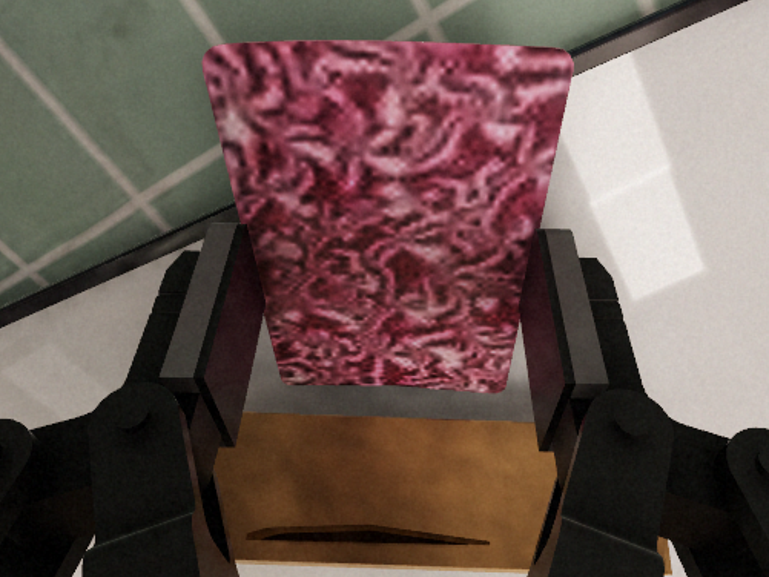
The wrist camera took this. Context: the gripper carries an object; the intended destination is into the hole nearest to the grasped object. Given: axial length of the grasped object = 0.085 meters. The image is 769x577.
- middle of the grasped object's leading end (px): (393, 387)
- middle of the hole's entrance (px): (368, 533)
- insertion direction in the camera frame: [-0.02, 0.40, 0.91]
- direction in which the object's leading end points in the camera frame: [-0.02, 0.67, 0.74]
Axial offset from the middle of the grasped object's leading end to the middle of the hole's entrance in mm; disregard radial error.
Hard to tell from nearly end-on: about 0 to 16 mm. A look from the side would settle it.
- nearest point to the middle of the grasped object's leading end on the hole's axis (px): (367, 531)
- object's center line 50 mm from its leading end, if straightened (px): (391, 299)
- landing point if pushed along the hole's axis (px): (393, 394)
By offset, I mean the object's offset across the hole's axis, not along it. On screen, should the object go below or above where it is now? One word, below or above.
below
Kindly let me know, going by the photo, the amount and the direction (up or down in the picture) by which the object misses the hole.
Up, 35 mm
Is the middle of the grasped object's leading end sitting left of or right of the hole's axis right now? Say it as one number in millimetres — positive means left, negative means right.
-6
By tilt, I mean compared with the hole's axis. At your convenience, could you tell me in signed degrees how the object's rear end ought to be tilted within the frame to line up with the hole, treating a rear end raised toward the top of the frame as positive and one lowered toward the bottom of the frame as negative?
-18°
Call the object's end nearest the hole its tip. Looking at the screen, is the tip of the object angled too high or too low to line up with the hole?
Too low
